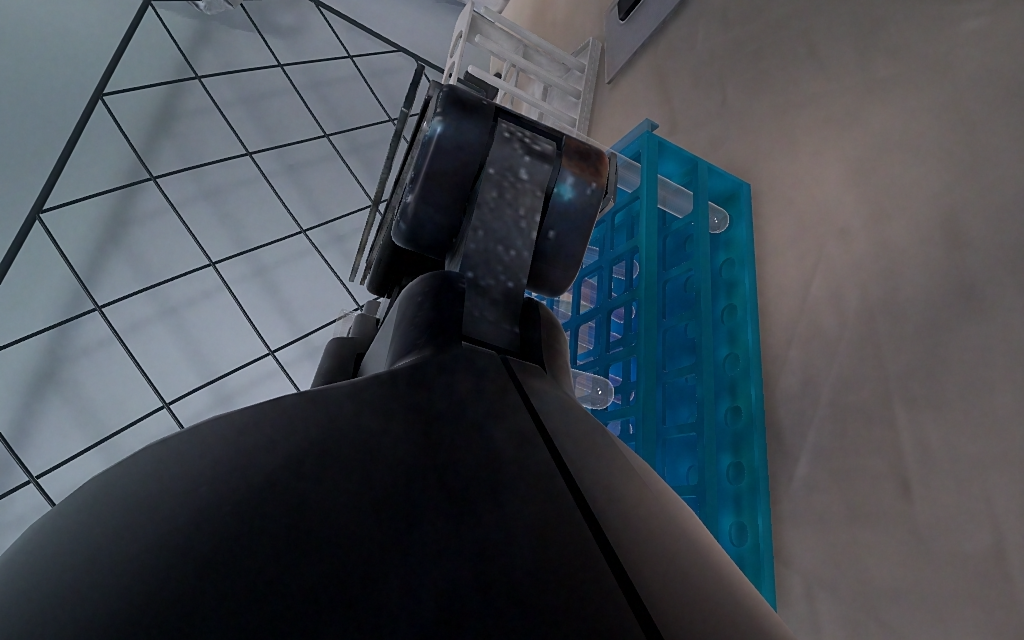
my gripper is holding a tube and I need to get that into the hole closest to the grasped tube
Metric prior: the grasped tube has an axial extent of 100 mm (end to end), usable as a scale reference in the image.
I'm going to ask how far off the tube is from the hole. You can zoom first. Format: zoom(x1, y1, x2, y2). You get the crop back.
zoom(520, 330, 670, 480)
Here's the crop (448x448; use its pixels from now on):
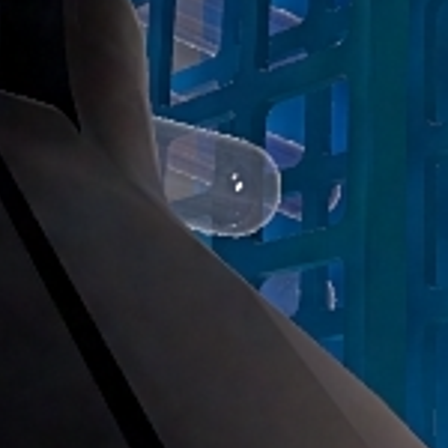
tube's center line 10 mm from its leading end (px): (204, 180)

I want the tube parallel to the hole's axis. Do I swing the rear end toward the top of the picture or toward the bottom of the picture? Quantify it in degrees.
1° up
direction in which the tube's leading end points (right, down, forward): [0.87, 0.26, 0.42]
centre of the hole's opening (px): (296, 159)
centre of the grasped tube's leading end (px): (271, 197)
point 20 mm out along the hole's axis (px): (163, 122)
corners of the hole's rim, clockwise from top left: (252, 102), (348, 69), (344, 222), (246, 245)
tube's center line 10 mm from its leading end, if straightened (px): (205, 179)
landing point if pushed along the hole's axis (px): (286, 201)
